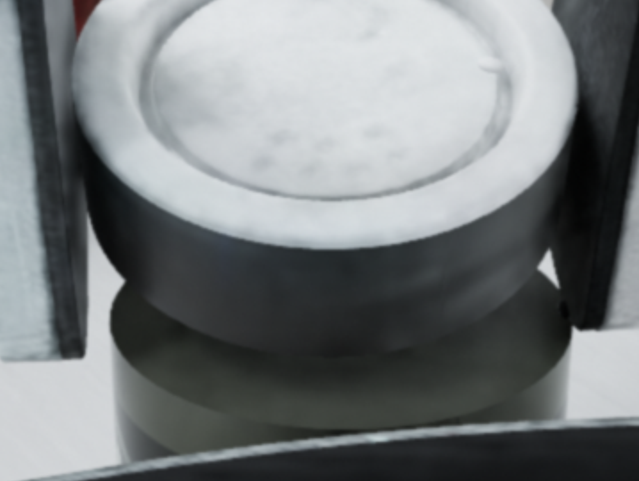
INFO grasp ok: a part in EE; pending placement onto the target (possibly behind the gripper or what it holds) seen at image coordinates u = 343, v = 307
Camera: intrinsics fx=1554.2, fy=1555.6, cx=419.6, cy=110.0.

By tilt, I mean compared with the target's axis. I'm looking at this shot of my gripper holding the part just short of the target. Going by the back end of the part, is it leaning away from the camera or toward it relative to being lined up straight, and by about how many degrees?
Toward the camera, 21.4°

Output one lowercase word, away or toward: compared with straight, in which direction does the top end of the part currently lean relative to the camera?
toward

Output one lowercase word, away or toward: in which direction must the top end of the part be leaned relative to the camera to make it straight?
away

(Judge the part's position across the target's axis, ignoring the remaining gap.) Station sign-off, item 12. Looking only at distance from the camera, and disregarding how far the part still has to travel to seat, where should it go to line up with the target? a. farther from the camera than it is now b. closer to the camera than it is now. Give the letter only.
b

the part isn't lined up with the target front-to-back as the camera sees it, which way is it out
back, away from the camera

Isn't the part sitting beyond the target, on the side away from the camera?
Yes

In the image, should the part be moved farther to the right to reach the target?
Yes

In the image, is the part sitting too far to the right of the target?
No

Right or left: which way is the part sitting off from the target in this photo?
left
